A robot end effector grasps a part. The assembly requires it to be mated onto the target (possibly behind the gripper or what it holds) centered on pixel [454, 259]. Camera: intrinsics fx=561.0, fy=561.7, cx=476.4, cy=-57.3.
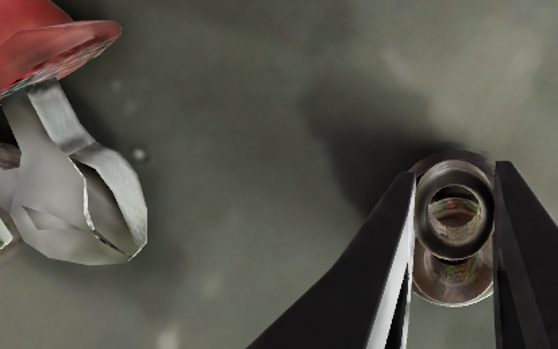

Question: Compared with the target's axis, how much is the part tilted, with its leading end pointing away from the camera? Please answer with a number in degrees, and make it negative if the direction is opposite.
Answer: +8

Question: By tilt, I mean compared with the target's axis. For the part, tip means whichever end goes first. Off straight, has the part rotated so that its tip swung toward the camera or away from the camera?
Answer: Away from the camera

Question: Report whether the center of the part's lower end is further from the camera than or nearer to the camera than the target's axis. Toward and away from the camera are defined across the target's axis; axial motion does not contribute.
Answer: Nearer

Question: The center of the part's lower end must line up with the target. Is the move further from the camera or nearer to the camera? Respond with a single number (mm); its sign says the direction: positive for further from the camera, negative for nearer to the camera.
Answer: +12.9

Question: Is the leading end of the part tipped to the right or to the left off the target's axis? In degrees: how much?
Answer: 0 deg
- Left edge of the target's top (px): (407, 260)
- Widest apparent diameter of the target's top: 95 px
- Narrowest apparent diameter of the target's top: 92 px
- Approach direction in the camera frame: [-0.04, 0.02, 1.00]
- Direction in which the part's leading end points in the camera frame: [-0.04, 0.16, 0.99]
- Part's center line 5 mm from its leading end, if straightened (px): (454, 212)
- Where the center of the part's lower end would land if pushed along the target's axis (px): (454, 195)
